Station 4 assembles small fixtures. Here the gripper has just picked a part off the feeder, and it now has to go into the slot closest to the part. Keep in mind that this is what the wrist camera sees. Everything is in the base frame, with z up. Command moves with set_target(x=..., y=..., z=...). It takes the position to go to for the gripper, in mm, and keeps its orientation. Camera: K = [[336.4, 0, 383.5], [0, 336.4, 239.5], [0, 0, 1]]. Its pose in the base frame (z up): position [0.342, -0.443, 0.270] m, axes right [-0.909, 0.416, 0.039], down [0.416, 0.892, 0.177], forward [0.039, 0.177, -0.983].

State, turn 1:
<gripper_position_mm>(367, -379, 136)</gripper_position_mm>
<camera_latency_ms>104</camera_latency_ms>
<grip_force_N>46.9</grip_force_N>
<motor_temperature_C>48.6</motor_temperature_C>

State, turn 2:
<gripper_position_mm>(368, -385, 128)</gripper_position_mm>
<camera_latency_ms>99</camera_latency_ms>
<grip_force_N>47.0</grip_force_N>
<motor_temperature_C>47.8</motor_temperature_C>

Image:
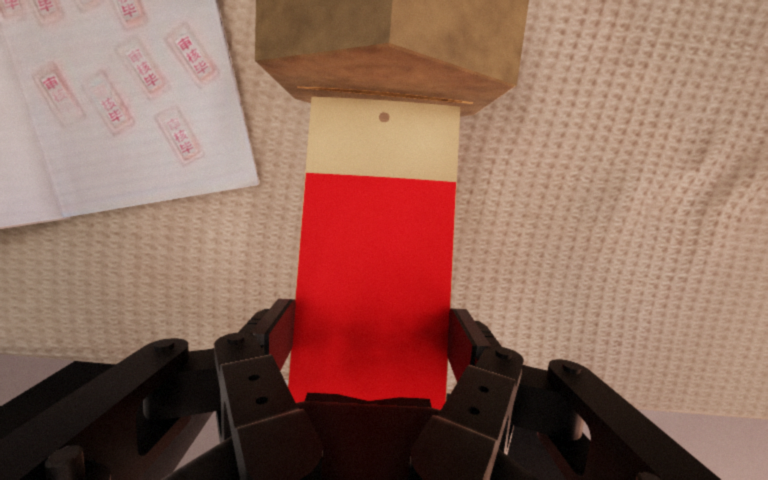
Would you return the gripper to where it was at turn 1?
set_target(x=367, y=-379, z=136)

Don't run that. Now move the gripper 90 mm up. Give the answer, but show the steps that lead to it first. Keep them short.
Now at (368, -385, 128)
Move by (0, 0, 90)
x: 368 + 0 = 368
y: -385 + 0 = -385
z: 128 + 90 = 218
Answer: set_target(x=368, y=-385, z=218)
